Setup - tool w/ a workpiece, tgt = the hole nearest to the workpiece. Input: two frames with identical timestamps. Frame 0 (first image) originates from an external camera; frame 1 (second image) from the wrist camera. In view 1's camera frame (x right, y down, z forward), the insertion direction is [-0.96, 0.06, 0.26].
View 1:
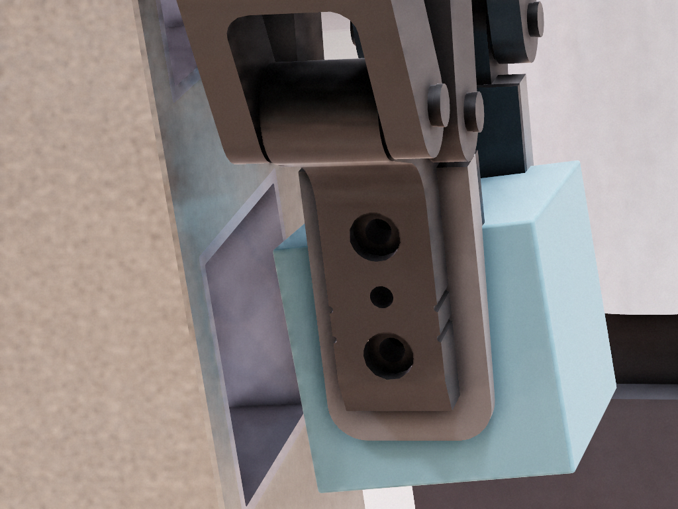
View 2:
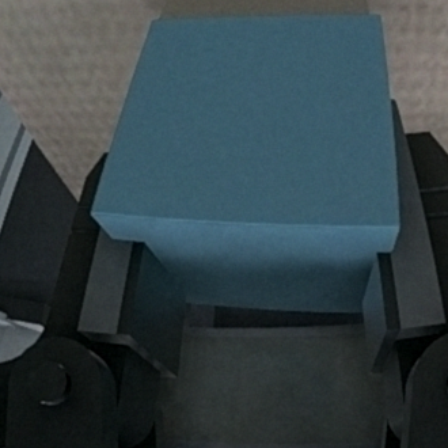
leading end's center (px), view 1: [330, 335]
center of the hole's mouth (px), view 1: [260, 339]
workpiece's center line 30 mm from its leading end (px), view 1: [539, 314]
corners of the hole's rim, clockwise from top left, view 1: [274, 181], [309, 403], [245, 507], [204, 264]
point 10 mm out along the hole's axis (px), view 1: [328, 335]
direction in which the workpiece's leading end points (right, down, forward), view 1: [-0.95, 0.11, 0.30]
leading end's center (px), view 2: [275, 222]
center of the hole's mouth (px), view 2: [282, 246]
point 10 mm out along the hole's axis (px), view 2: [276, 223]
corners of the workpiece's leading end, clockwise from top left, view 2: [199, 145], [368, 147], [371, 313], [168, 301]
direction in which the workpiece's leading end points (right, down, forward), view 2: [0.13, 0.64, 0.76]
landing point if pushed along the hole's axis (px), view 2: [281, 245]
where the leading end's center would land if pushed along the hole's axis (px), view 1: [261, 339]
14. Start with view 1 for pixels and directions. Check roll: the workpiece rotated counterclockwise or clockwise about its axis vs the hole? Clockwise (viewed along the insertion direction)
clockwise
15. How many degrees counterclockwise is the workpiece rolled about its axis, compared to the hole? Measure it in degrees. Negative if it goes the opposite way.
-4
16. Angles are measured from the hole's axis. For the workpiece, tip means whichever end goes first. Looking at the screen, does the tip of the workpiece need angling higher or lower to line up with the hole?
Higher
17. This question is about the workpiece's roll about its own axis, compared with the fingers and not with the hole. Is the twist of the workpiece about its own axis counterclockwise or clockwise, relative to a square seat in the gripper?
clockwise
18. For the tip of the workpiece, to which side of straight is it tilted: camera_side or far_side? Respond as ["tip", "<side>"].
["tip", "far_side"]
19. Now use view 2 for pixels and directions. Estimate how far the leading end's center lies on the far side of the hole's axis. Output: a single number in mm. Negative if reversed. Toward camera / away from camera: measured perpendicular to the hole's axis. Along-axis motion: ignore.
0
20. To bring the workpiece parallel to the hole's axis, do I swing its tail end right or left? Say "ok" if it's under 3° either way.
ok
